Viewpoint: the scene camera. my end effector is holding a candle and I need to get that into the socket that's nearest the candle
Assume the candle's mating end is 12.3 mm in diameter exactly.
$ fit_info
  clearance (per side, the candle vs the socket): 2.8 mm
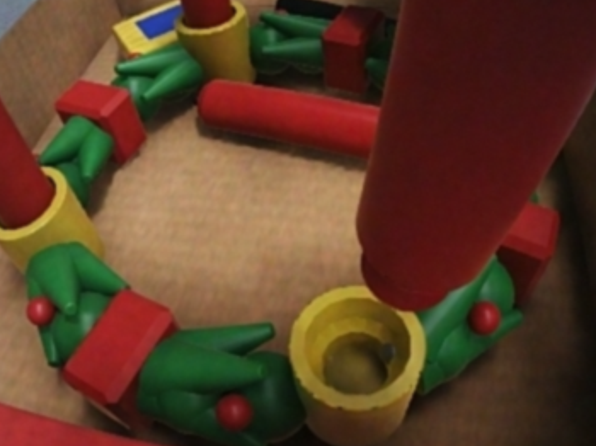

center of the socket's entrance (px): [357, 344]
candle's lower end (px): [405, 273]
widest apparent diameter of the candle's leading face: 93 px
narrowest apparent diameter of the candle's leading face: 79 px
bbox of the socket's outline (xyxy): [304, 297, 410, 394]
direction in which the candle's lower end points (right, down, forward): [0.02, 0.50, 0.86]
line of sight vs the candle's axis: 32.2°
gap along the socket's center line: 25.2 mm
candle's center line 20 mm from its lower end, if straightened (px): [422, 163]
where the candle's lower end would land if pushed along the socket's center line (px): [389, 353]
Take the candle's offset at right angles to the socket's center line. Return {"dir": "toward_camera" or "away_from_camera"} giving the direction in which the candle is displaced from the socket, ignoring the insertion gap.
{"dir": "toward_camera"}
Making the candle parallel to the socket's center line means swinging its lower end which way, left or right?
right
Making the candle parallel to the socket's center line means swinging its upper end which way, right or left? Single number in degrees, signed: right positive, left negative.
-7.6
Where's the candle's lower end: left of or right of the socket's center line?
right
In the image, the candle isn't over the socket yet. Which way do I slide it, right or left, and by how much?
Left, 5.6 mm
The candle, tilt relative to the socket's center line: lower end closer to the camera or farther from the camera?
farther
